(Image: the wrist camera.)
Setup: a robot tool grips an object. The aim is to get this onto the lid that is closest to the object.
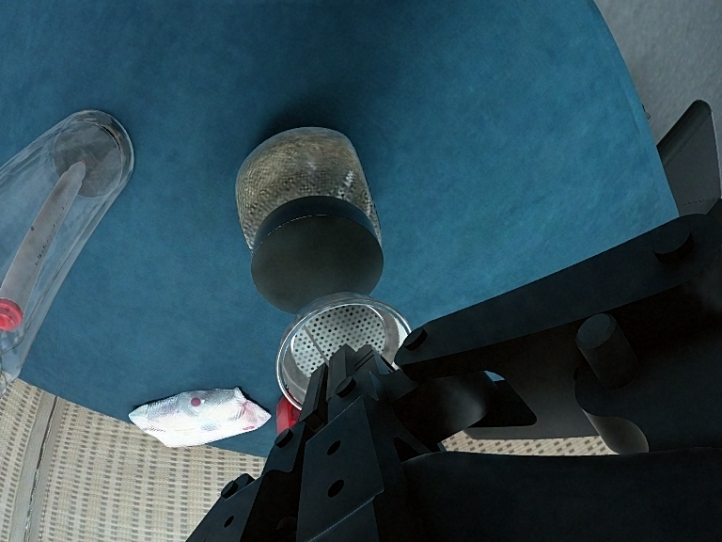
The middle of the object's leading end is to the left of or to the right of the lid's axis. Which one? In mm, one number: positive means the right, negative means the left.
4.4

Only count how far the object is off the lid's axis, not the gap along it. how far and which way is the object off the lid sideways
4.4 mm right

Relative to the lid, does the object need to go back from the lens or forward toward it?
Back from the lens, 1.6 mm.

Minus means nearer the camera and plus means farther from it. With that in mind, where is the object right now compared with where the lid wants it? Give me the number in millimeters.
-1.6 mm

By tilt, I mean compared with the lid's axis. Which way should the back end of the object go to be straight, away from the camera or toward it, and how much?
Away from the camera, 21 degrees.

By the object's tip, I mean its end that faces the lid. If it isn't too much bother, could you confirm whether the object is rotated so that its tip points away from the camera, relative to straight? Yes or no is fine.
Yes

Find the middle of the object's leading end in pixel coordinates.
(340, 345)

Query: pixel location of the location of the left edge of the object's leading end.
(283, 358)

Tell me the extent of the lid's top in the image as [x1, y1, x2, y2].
[251, 214, 383, 317]

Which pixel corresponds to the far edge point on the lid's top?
(325, 316)

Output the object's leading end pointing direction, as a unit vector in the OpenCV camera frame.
[-0.28, -0.31, 0.91]

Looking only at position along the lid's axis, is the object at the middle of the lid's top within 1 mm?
no

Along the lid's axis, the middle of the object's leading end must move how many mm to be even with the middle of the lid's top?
46.3 mm

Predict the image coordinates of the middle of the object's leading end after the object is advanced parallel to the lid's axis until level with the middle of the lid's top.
(327, 267)
